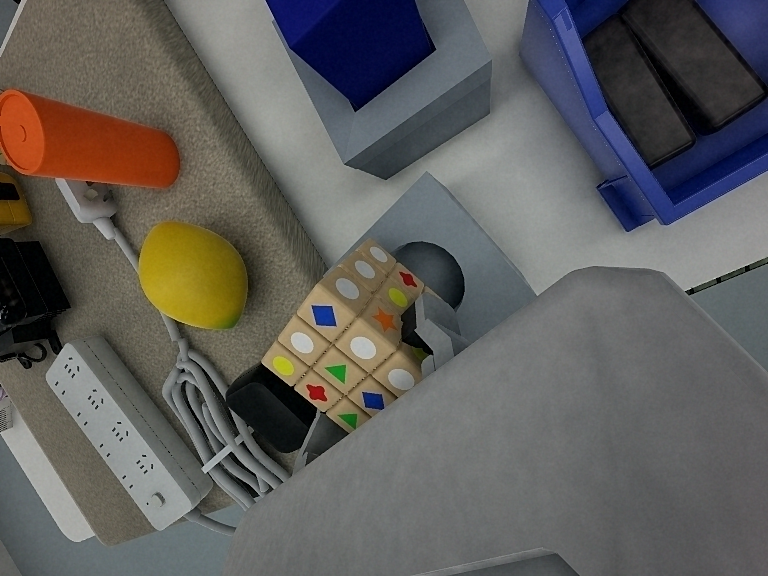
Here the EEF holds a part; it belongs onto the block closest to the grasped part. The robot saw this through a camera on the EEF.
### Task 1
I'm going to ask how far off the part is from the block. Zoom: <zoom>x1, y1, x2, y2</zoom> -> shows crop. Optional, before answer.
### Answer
<zoom>150, 80, 570, 500</zoom>
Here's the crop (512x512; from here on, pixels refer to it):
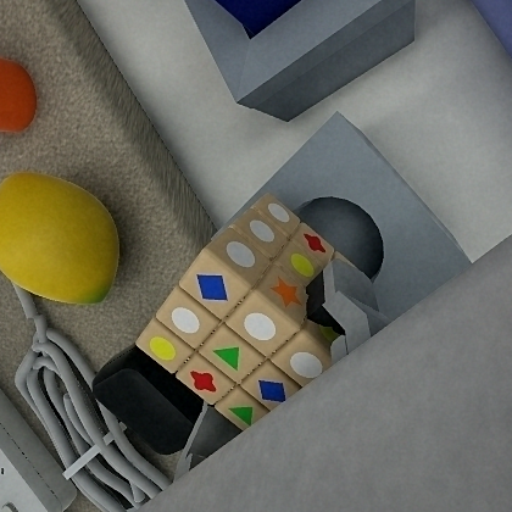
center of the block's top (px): [328, 251]
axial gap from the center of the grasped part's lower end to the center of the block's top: 17.0 mm
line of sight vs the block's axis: 16°
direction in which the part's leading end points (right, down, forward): [0.30, -0.44, 0.85]
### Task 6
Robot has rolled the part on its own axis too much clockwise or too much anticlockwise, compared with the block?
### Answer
anticlockwise
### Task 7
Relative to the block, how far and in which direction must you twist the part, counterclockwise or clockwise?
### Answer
Twist it 6° clockwise.
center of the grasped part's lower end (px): [281, 274]
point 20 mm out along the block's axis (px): [318, 260]
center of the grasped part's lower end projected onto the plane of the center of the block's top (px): [292, 265]
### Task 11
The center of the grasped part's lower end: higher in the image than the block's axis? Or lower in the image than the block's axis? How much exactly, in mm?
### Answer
8.7 mm lower
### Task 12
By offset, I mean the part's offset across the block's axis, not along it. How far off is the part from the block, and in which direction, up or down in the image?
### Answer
8.7 mm down
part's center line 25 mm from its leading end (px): [262, 303]
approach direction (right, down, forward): [0.31, -0.20, 0.93]
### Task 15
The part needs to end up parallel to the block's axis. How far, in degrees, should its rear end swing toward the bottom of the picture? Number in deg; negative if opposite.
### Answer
-14
